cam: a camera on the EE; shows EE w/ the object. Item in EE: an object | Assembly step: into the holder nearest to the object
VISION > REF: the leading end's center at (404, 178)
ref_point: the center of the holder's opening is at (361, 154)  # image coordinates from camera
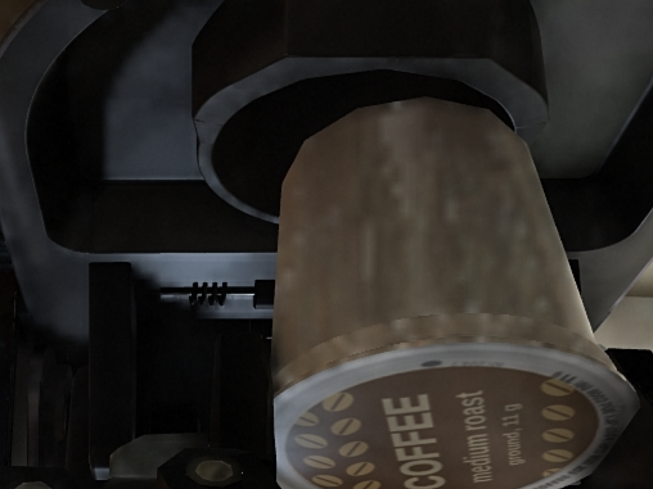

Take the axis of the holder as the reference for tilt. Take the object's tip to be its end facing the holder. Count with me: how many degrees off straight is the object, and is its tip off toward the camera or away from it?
8 degrees, away from the camera.

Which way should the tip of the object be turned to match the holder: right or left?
Right

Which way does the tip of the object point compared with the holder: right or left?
Left

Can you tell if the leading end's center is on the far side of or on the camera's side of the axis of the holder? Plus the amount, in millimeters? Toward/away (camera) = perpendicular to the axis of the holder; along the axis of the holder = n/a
1.8 mm to the camera's side

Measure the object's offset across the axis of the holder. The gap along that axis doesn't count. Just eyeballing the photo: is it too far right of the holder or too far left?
It's too far right.

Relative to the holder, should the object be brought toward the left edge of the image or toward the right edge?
It should be brought toward the left edge.

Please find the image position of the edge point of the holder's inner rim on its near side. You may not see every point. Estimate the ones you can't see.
(351, 67)

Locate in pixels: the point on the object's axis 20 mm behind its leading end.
(419, 289)

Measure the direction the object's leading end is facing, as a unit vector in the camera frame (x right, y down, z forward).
[-0.01, -0.87, 0.49]

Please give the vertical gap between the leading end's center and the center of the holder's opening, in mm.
6.1

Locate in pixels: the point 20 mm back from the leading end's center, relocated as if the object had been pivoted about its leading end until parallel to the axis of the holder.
(414, 298)

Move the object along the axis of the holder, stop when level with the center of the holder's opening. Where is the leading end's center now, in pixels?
(401, 143)

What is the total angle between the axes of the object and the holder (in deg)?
8
